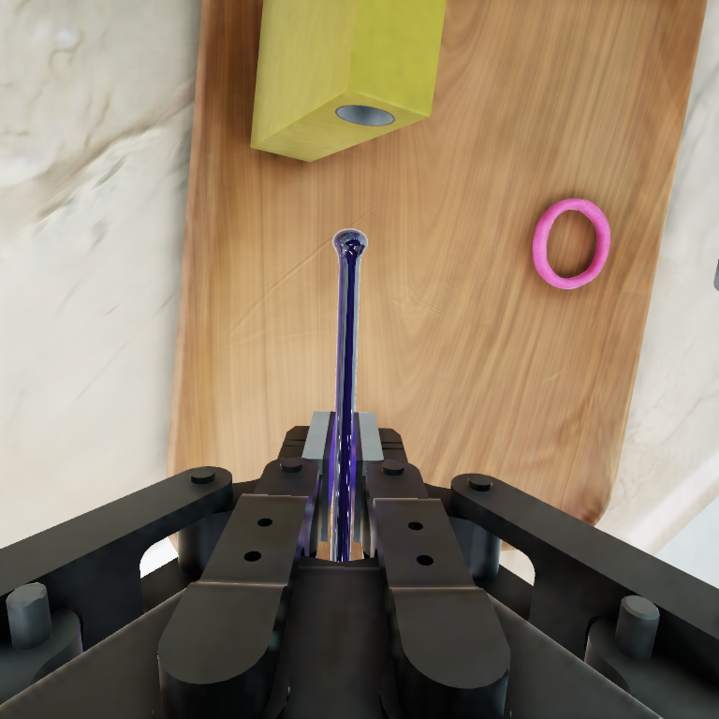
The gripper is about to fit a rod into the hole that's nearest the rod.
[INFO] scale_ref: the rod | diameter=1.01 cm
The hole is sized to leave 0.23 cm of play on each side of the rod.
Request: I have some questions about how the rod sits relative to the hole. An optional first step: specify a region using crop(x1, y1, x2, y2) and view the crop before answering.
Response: crop(200, 70, 540, 410)
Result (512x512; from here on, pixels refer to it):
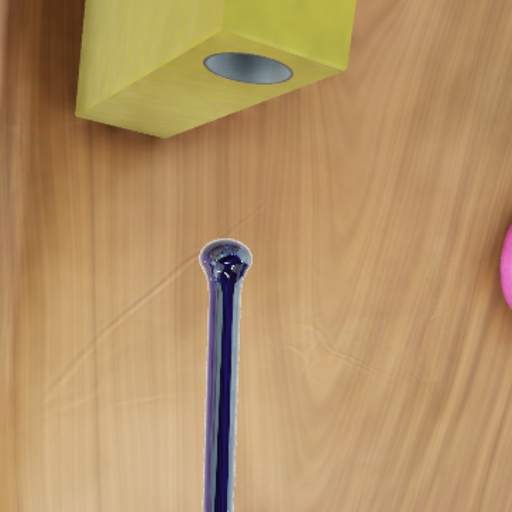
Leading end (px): (226, 238)
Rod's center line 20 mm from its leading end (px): (223, 344)
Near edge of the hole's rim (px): (250, 54)
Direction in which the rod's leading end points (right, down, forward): [0.03, -0.99, -0.14]
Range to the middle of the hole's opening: 15.0 cm
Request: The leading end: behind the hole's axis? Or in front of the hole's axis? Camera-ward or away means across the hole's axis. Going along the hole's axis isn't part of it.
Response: Behind
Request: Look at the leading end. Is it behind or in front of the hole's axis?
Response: Behind
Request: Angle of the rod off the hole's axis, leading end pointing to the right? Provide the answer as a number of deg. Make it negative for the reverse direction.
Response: -5
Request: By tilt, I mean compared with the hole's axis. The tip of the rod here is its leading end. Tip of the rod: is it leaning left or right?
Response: Left.
